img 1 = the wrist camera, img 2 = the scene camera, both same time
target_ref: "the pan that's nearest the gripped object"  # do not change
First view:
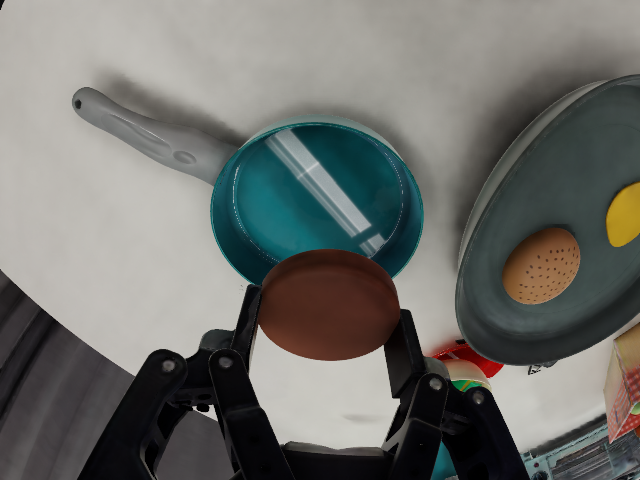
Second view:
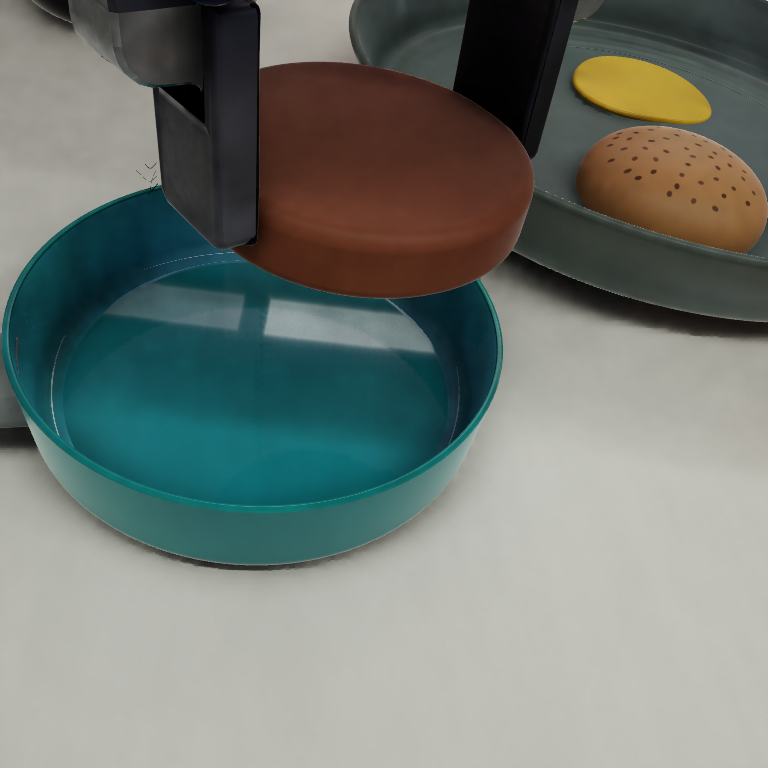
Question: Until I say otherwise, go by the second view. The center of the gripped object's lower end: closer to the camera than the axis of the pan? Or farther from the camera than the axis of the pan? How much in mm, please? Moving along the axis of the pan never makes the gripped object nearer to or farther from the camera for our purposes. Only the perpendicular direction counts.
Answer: Closer, 4.4 mm
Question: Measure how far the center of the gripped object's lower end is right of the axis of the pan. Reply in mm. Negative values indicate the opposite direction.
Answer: +17.5
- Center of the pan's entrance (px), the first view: (315, 229)
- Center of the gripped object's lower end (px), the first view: (329, 301)
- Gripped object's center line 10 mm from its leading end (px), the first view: (329, 317)
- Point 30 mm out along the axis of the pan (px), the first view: (312, 267)
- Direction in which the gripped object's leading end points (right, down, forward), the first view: [0.04, -0.59, 0.80]
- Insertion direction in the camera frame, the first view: [0.04, -0.59, 0.81]
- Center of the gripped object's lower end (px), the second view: (358, 197)
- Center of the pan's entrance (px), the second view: (266, 307)
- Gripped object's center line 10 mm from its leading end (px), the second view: (364, 152)
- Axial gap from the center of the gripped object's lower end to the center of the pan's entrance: 35.2 mm
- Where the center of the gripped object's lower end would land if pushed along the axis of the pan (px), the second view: (340, 327)
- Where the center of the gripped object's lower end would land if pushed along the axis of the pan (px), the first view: (330, 254)
